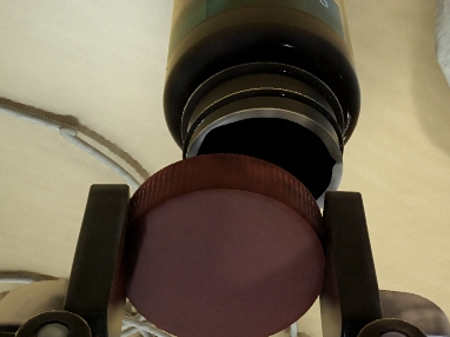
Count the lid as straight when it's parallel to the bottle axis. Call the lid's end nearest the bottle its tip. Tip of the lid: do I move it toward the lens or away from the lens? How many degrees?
Toward the lens, 6°
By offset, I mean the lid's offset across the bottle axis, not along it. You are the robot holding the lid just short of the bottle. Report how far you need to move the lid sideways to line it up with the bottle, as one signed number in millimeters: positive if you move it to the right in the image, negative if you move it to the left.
+8.7 mm
